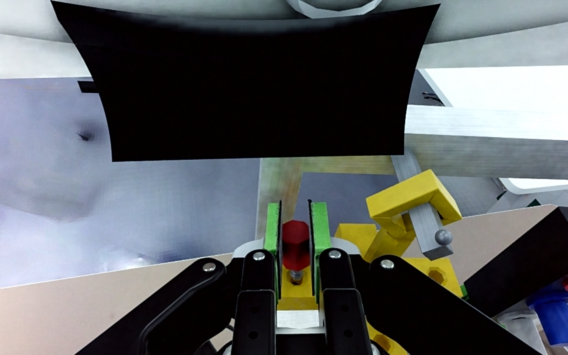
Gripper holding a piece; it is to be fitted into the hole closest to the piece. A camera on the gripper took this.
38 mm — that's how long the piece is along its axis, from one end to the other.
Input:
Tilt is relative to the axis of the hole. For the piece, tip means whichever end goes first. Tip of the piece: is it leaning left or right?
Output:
Right.
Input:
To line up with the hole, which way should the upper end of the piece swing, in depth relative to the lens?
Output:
Toward the lens
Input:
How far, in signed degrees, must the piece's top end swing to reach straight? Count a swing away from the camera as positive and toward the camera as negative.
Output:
-10°
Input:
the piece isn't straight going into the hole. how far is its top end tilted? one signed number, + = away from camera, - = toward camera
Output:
+10°
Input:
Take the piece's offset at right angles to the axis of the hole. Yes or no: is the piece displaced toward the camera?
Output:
Yes
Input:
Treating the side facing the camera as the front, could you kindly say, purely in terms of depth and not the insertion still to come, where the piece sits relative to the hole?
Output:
In front of it
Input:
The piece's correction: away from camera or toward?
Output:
Away from the camera.
